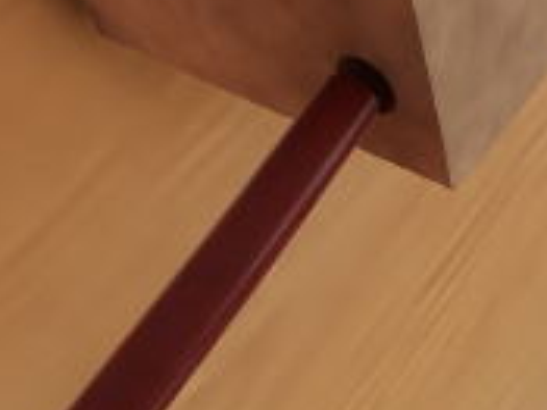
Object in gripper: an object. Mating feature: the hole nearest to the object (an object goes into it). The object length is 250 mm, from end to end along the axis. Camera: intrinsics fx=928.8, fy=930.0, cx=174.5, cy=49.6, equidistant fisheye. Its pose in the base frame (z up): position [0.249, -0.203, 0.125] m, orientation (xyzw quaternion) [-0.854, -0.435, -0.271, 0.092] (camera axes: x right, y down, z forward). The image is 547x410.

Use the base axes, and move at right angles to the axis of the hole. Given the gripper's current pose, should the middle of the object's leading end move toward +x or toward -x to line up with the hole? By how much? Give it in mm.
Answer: 0.4 mm +x
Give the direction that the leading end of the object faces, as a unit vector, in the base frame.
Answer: [-0.03, 0.99, -0.17]
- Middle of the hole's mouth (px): (365, 85)
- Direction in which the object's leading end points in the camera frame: [0.58, -0.63, 0.52]
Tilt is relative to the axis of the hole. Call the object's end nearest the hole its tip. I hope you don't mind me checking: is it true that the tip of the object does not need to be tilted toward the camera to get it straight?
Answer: No
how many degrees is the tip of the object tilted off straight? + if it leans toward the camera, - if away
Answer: -7°
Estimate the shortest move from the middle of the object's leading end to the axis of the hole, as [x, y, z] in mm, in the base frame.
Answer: [0.4, 0.0, -0.2]
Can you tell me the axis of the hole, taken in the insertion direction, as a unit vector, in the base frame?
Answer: [0.00, 1.00, 0.00]
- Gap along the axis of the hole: 2.4 mm
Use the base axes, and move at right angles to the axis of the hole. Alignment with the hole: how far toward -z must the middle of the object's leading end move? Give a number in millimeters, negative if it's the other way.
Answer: 0.2
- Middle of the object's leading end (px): (351, 96)
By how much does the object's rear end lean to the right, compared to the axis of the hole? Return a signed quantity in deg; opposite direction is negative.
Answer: 7
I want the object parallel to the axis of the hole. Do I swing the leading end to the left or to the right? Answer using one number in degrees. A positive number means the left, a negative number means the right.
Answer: -7
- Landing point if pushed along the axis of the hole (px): (365, 82)
